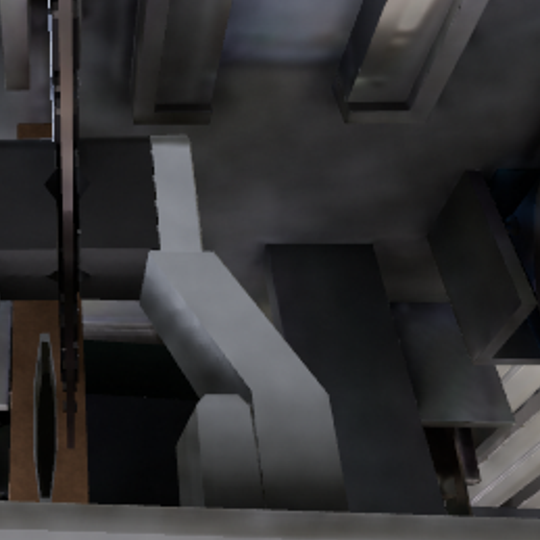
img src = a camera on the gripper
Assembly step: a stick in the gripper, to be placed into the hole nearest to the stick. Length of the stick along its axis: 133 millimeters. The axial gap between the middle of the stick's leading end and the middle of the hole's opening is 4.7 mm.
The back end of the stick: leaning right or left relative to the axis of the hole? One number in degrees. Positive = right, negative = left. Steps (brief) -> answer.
Leading end at (69, 373)
50 mm back along its center line: (67, 218)
If it were straight, that would be at (70, 237)
The difference has a component of 3.2 px left
At about 6.52 px/mm, that's 3.2 / 6.52 = 0.5 mm
Its back end leans asin(0.5 / 50) = 1° that way, so its leading end points right
=> -1
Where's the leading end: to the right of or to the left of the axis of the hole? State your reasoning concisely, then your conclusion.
Leading end at (69, 373), hole at (45, 415)
Gap along the axis ≈ 4.7 mm
Pushed straight in, it lands at (69, 383)
Its miss has a component of 24.5 px right
Scale that way ≈ 5.05 px/mm
Offset = 24.5 / 5.05 = 4.9 mm
=> right
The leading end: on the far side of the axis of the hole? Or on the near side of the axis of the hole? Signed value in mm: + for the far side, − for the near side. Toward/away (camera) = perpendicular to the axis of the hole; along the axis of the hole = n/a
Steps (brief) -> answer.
Leading end at (69, 373), hole at (45, 415)
Gap along the axis ≈ 4.7 mm
Pushed straight in, it lands at (69, 383)
Its miss has a component of 32.1 px to the far side
Scale that way ≈ 4.92 px/mm
Offset = 32.1 / 4.92 = 6.5 mm
=> 6.5
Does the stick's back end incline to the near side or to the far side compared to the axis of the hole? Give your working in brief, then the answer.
If it were straight, the stick would be seen about 24° from end-on
It's seen about 28° from end-on
Its back end leans 28 - 24 = 4° to the far side, so its leading end points to the near side
=> far side
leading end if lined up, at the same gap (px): (44, 405)
